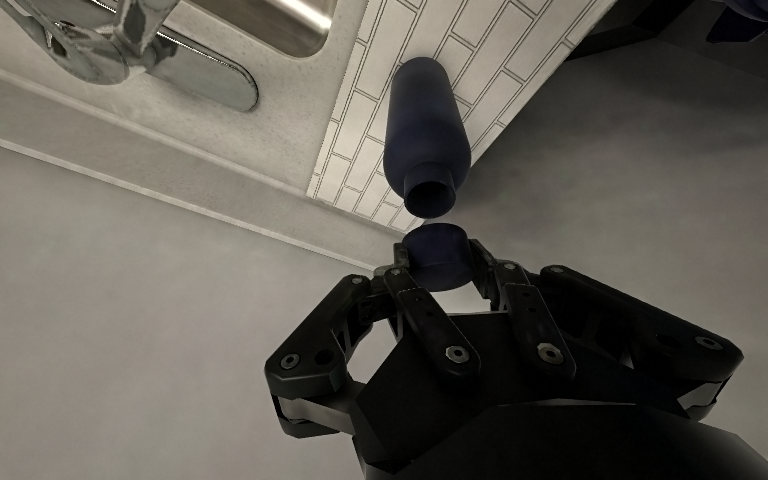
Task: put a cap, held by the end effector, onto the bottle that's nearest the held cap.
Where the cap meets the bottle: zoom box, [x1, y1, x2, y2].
[380, 180, 520, 320]
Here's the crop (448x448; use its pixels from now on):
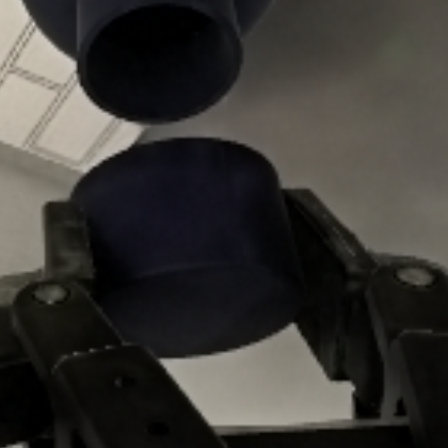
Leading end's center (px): (171, 195)
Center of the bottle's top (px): (158, 64)
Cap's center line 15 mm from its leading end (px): (181, 260)
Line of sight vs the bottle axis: 40 degrees
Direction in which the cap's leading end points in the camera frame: [-0.04, -0.84, 0.54]
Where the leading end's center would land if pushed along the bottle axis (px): (161, 92)
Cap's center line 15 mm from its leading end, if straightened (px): (176, 254)
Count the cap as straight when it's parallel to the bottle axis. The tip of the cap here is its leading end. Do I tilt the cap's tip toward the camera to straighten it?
No.
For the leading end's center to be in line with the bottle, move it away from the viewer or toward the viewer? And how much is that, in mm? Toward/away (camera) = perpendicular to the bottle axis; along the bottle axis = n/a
8 mm toward
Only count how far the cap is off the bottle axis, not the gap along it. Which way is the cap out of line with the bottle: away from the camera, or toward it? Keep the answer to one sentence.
It is out of line away from the camera.
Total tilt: 10 degrees
